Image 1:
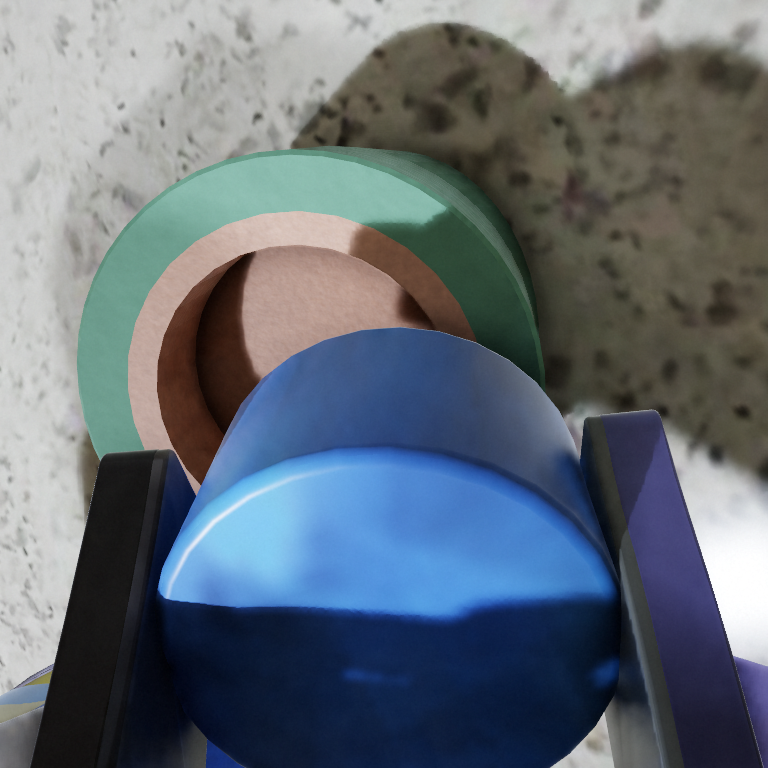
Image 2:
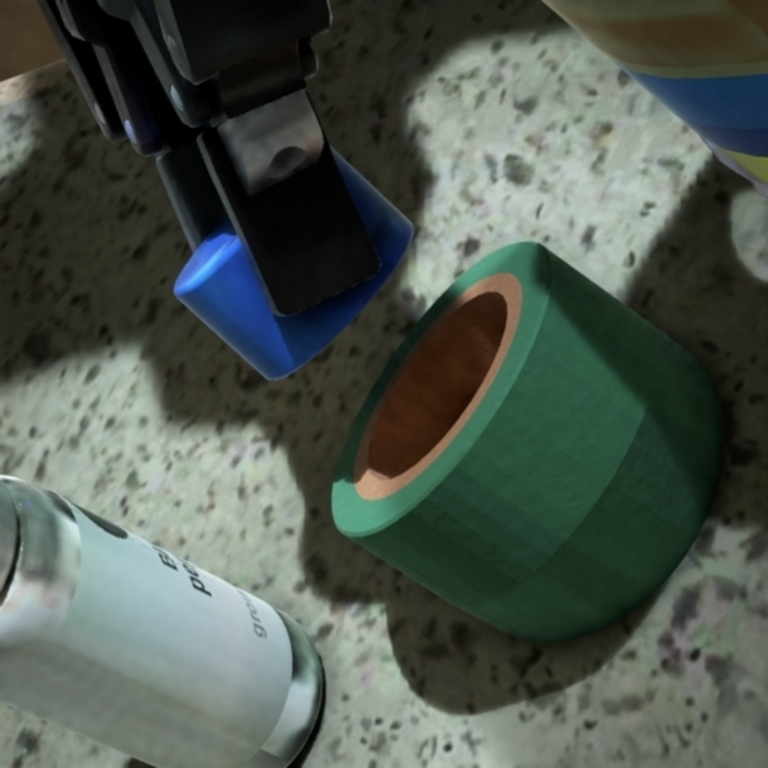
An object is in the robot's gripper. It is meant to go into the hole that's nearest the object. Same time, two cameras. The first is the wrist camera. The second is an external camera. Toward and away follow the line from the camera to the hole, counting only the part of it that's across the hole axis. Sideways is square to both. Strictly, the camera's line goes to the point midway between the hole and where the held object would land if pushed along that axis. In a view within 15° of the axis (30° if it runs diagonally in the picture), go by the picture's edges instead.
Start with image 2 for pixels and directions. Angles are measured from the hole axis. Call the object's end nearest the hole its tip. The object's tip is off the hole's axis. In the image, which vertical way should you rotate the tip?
Up

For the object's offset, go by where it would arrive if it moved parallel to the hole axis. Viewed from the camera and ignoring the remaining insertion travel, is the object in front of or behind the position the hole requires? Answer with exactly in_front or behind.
behind

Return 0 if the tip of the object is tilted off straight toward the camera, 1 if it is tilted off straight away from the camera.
0

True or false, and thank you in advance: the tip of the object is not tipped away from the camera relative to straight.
True

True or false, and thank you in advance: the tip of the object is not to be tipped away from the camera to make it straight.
False

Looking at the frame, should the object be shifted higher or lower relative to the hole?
Lower

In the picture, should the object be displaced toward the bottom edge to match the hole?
Yes

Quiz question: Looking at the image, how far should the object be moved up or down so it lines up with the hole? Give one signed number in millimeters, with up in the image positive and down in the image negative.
-2.7 mm
